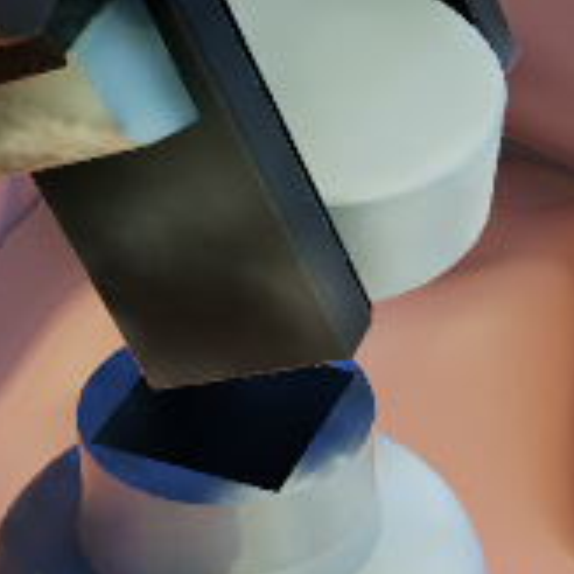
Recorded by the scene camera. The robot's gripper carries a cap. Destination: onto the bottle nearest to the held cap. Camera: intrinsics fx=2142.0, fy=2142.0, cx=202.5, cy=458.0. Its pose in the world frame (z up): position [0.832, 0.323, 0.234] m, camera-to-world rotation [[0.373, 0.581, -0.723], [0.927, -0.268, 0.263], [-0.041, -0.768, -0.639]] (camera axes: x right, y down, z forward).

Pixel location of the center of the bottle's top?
[225, 406]
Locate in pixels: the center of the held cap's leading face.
[283, 178]
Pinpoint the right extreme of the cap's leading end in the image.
[489, 183]
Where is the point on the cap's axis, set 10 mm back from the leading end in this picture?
[290, 89]
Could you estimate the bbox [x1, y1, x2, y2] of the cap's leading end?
[76, 62, 490, 310]
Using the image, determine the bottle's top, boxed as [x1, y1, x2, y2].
[75, 318, 374, 504]
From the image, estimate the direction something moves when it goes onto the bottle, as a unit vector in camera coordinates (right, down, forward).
[0.04, 0.77, 0.64]
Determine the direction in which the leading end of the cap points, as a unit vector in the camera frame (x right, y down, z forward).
[-0.03, 0.72, 0.69]
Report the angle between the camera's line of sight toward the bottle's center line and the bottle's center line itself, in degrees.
52°
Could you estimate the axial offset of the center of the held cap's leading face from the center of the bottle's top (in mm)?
27.7 mm
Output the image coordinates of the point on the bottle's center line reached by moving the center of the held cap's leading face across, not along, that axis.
[215, 178]
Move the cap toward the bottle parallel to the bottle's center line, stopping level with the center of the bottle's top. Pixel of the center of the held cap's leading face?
[288, 406]
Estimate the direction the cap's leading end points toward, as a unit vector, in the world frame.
[-0.09, -0.04, -0.99]
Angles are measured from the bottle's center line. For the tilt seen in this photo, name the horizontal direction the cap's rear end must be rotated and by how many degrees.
Left, 4°
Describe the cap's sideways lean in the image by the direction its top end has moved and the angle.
Right, 4°
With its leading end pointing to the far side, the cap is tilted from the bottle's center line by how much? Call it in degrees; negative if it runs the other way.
+4
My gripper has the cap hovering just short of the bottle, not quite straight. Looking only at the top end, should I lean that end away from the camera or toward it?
Away from the camera.
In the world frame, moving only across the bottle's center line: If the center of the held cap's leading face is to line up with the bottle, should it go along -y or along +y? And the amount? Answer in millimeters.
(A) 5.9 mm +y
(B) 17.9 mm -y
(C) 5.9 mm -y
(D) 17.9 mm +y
C
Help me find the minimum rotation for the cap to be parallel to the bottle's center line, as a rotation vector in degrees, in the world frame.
[2, -5, 0]
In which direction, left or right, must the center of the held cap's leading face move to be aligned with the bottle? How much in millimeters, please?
Left, 6.5 mm
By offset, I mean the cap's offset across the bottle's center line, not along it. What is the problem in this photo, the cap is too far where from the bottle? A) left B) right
B
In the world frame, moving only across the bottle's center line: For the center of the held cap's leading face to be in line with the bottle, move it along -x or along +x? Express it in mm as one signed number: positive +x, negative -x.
-2.8
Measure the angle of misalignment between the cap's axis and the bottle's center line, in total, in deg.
6°
